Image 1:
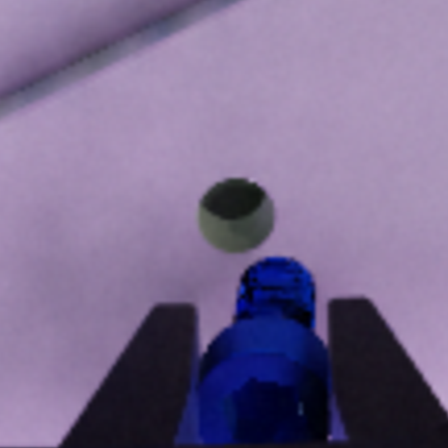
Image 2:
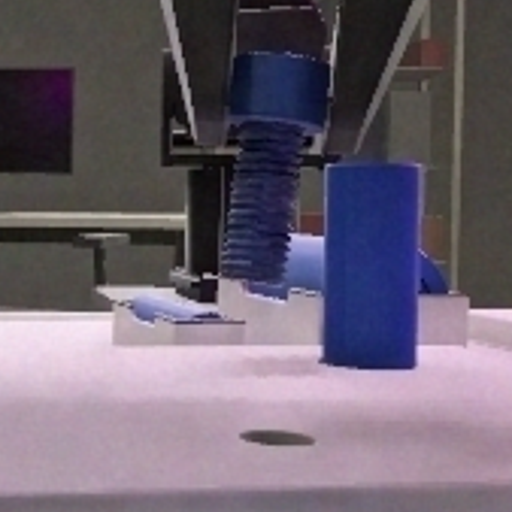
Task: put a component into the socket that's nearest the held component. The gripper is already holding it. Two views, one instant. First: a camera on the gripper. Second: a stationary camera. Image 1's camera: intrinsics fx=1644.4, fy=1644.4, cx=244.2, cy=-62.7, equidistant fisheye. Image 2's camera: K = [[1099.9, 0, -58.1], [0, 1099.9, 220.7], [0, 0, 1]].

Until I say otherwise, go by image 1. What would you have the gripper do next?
Swing the component's rear end 8 deg to the right and 5 deg nearer to the camera, pivoting on its leading end. Shift the component 3.0 mm to the left and 3.5 mm nearer to the camera. Then slide it straight in.
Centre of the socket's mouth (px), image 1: (236, 215)
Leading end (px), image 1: (277, 289)
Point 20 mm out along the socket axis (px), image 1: (244, 267)
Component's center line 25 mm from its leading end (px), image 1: (262, 401)
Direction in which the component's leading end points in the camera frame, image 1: [0.07, -0.21, 0.97]
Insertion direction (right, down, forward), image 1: [-0.05, -0.11, 0.99]
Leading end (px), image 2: (252, 282)
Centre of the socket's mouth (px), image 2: (277, 437)
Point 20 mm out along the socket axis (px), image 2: (280, 276)
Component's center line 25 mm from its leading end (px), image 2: (281, 88)
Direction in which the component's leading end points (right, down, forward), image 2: [-0.16, 0.99, -0.04]
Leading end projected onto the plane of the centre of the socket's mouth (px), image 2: (249, 430)
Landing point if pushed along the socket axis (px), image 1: (266, 239)
